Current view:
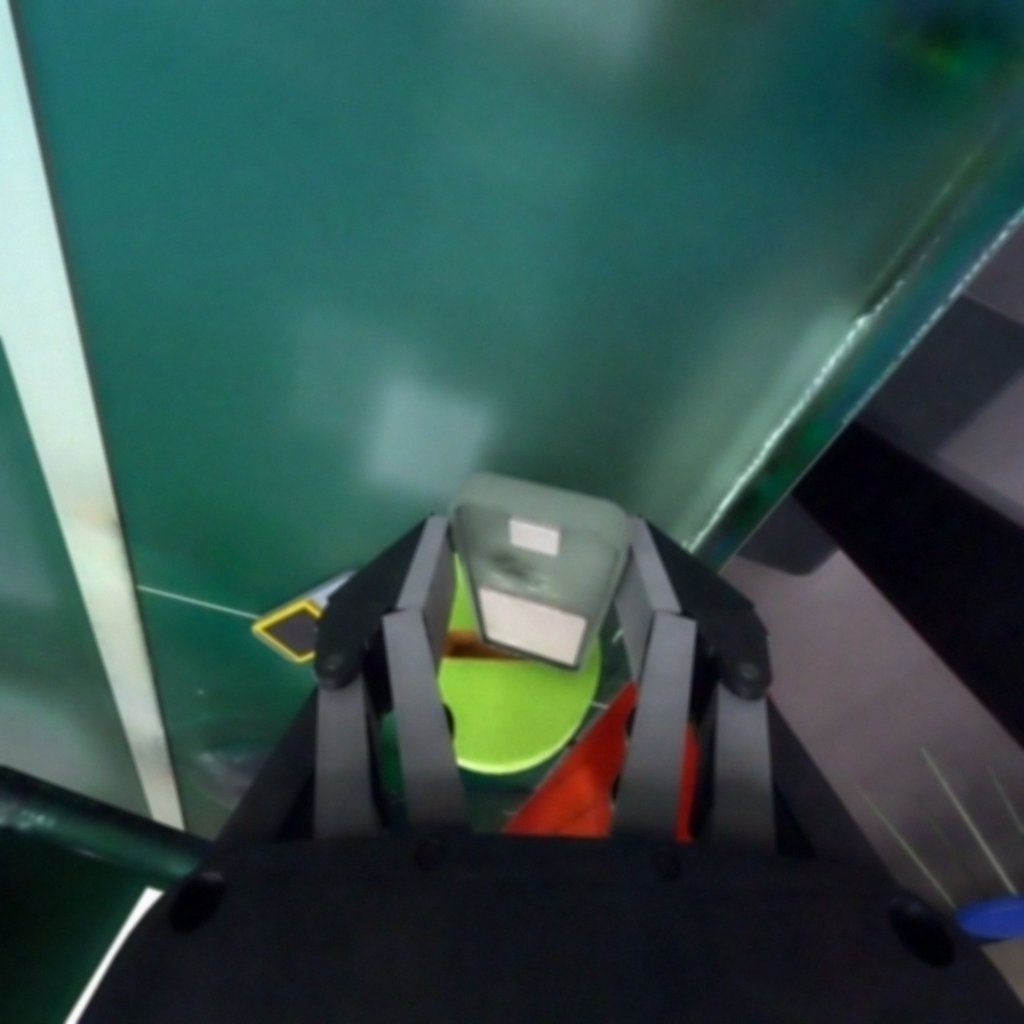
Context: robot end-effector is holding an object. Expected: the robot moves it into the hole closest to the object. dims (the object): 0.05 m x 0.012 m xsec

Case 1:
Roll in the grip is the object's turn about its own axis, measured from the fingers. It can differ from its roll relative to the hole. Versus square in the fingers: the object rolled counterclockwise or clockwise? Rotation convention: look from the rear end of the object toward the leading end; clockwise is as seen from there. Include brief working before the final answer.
Across its leading end, its midline runs from x=491, y=635 to x=575, y=662
Square in the fingers, that would run from x=489, y=647 to x=576, y=649
So it's rolled about 17° clockwise
Final answer: Clockwise
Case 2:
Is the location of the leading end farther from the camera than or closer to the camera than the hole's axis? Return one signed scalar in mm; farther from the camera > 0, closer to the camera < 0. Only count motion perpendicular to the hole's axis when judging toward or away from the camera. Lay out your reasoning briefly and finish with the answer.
Leading end at x=532, y=648, hole at x=496, y=645
Gap along the axis ≈ 4.6 mm
Pushed straight in, it lands at x=532, y=652
Its miss has a component of 8.0 px closer to the camera
Scale that way ≈ 2.06 px/mm
Offset = 8.0 / 2.06 = 3.9 mm
Final answer: -3.9
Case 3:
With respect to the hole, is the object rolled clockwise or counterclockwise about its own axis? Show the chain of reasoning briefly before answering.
Across its leading end, its midline runs from x=491, y=635 to x=575, y=662
Matched to the hole, that would run from x=489, y=647 to x=576, y=650
So it's rolled about 16° clockwise
Final answer: Clockwise
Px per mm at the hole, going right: 2.1
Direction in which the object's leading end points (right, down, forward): [0.02, 0.60, 0.80]
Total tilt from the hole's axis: 0°
